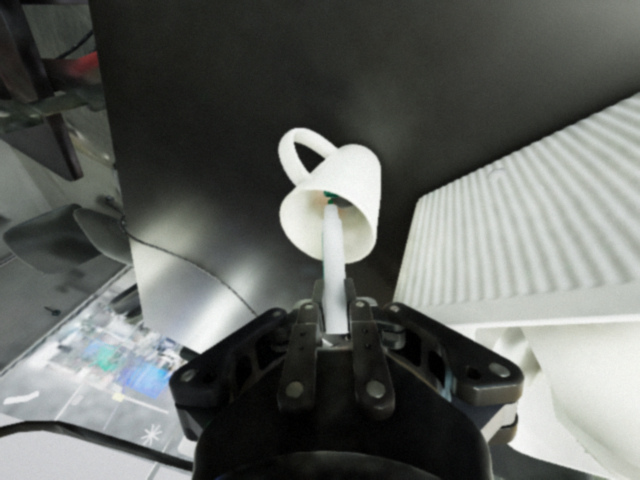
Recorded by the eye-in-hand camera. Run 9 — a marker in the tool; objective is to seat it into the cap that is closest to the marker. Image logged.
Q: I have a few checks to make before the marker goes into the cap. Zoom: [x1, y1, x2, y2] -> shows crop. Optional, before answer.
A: [260, 160, 360, 260]
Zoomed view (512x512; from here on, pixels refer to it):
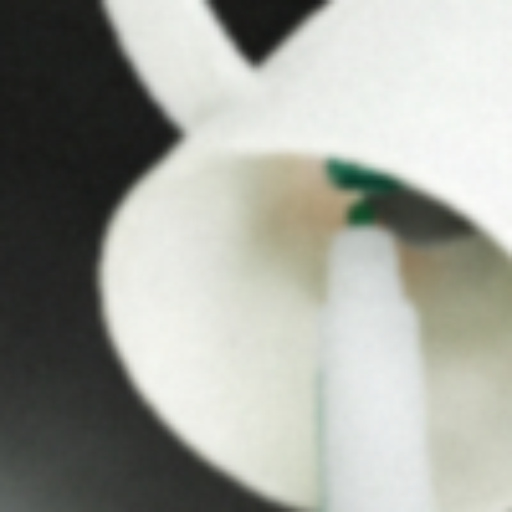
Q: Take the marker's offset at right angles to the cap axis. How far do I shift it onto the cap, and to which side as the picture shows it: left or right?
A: 1.8 mm to the right
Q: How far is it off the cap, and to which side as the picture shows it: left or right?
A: 1.8 mm to the left
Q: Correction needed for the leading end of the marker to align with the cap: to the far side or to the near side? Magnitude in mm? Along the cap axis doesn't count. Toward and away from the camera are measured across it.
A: Can't tell exactly from this view: probably between 7.0 mm to the near side and 9.0 mm to the far side. A closer look or another angle would help.
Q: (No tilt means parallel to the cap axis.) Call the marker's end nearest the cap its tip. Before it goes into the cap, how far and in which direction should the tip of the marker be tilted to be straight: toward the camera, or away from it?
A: 15.2° toward the camera
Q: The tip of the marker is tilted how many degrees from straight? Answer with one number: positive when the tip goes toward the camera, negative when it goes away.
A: -15.2°
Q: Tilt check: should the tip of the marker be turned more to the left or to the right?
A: right
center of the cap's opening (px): [371, 182]
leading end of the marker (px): [360, 203]
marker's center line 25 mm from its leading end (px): [366, 334]
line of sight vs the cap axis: 75.6 deg
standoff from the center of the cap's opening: 5.0 mm
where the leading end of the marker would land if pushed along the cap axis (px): [361, 175]
